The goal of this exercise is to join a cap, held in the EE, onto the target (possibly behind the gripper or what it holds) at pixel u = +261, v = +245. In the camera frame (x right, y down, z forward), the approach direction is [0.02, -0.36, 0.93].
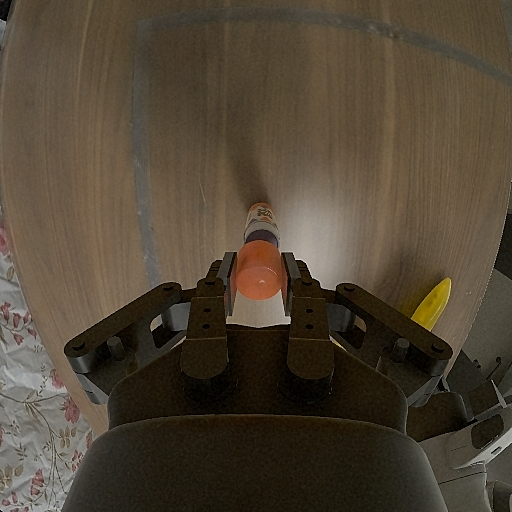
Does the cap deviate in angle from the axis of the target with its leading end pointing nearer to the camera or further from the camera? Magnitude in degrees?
nearer, 12.4°
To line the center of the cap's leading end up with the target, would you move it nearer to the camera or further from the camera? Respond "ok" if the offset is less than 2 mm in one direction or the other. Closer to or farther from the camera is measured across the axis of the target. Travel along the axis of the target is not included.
nearer
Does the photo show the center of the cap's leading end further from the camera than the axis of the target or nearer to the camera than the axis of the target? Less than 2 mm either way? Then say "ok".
further
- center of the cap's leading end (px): [259, 258]
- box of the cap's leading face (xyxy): [237, 240, 280, 275]
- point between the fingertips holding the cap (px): [259, 271]
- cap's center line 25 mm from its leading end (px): [258, 284]
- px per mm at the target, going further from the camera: 1.4
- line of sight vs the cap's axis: 34.3°
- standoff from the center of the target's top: 16.5 mm
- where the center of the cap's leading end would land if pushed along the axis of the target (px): [259, 249]
